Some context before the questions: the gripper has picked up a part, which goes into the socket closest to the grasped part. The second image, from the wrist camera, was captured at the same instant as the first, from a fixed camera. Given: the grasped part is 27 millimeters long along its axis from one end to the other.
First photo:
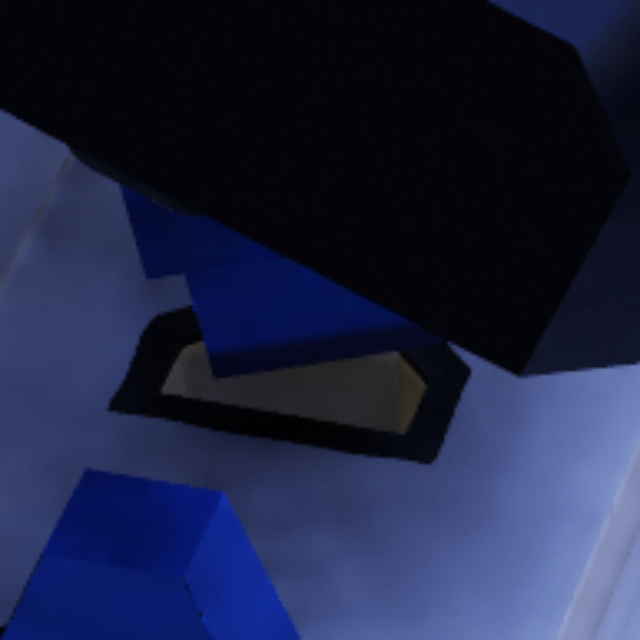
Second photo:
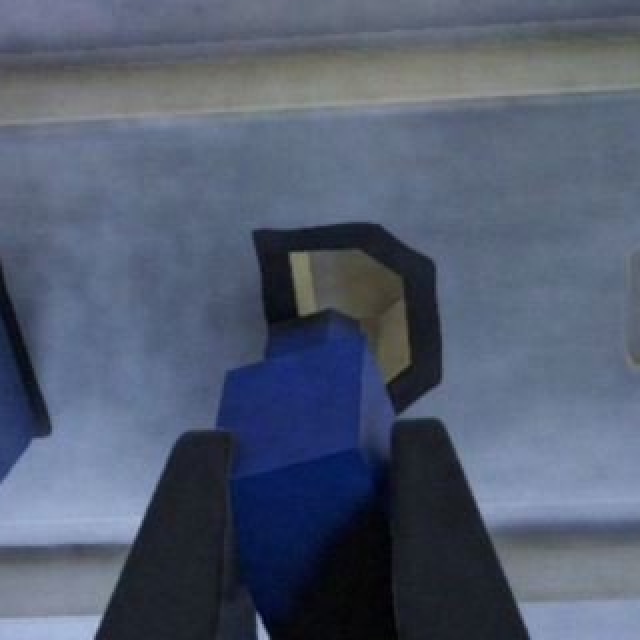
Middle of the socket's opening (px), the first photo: [301, 373]
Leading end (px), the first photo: [333, 330]
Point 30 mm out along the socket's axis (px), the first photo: [289, 33]
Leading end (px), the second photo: [340, 390]
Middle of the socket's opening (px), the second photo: [350, 329]
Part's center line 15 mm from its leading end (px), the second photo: [333, 488]
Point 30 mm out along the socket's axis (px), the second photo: [333, 593]
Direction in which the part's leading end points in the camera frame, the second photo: [0.02, -0.42, 0.91]
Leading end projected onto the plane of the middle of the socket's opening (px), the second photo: [343, 351]
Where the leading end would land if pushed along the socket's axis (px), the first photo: [335, 387]
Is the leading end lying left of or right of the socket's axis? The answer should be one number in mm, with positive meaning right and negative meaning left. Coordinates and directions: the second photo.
-0.5
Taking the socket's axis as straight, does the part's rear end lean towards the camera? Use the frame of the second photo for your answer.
Yes
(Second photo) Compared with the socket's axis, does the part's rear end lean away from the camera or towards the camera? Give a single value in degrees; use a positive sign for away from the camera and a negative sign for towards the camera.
-12.6
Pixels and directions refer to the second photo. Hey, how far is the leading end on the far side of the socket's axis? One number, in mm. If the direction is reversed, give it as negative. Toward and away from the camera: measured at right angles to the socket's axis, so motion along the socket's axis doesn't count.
2.9
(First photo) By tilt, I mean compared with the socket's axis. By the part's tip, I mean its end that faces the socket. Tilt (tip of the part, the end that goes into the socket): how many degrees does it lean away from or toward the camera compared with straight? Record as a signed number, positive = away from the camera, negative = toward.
-5.5°
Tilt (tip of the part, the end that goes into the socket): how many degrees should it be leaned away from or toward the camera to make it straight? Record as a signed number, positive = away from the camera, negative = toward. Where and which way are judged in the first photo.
5.5°
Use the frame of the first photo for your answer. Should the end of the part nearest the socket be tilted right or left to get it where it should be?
left
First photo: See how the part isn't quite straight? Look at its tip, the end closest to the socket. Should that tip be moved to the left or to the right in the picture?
Left
